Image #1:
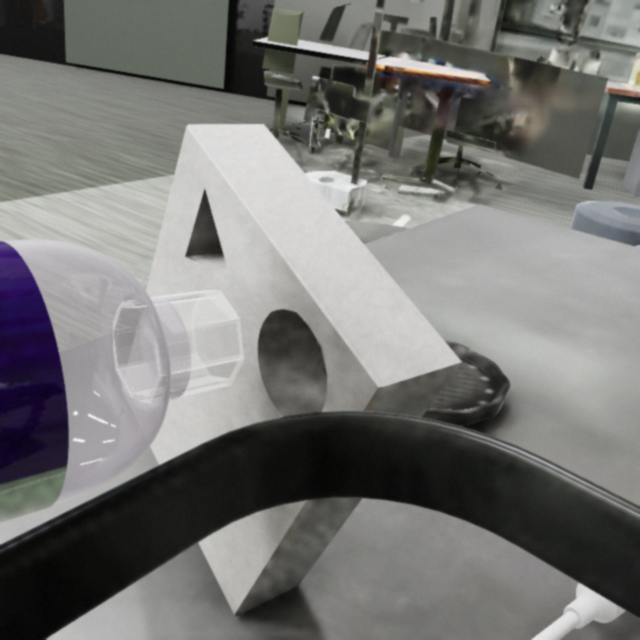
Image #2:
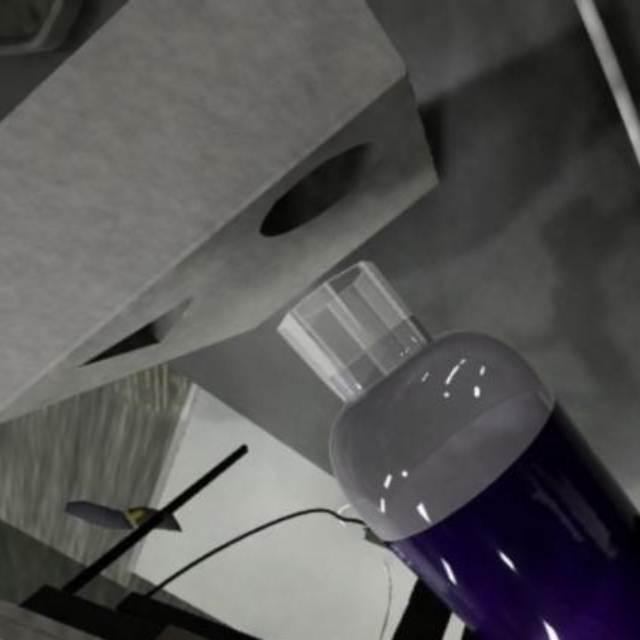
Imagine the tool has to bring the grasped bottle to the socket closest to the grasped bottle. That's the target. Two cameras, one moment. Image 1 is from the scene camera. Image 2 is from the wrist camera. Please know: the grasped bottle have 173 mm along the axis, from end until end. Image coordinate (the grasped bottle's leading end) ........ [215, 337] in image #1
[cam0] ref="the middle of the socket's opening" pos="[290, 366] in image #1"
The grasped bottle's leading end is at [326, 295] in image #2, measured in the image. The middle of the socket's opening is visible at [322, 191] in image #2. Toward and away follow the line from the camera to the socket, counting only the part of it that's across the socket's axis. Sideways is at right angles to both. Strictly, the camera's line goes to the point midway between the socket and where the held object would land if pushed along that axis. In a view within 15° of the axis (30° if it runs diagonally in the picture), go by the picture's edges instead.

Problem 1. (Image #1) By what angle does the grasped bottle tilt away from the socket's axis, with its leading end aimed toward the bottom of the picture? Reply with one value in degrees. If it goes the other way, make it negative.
1

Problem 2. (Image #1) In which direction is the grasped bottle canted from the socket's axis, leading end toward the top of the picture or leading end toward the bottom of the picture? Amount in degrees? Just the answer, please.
1° down

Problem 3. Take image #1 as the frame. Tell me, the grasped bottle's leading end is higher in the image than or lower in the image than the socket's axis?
Higher

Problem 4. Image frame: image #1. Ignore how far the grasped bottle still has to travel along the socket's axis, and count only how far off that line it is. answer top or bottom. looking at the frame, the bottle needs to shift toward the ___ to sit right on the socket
bottom

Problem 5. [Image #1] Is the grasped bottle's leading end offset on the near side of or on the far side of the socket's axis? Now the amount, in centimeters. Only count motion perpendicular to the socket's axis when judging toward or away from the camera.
0.53 cm to the far side

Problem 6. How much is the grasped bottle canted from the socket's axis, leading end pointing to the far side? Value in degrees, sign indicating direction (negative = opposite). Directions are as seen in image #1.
4

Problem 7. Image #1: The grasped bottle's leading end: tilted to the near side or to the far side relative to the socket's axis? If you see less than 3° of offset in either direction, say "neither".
Far side

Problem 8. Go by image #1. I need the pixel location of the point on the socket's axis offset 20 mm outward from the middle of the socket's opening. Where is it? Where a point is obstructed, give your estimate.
[210, 387]

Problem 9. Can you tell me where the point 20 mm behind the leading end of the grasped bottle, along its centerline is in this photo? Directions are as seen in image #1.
[129, 352]

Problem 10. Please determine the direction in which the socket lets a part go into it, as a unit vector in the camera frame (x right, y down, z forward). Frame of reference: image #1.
[0.79, -0.17, 0.59]

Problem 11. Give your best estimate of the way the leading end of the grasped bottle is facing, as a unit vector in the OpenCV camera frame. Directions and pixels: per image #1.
[0.75, -0.14, 0.64]

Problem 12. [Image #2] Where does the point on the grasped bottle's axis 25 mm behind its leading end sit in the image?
[412, 398]

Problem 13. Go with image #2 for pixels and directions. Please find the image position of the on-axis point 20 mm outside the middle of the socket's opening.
[397, 288]

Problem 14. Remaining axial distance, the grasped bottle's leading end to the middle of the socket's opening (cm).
1.35 cm

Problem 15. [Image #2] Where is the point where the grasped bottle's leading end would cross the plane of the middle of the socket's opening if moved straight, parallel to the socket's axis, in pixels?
[271, 230]

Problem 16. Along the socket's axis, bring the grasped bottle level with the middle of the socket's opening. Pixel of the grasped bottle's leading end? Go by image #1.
[267, 326]
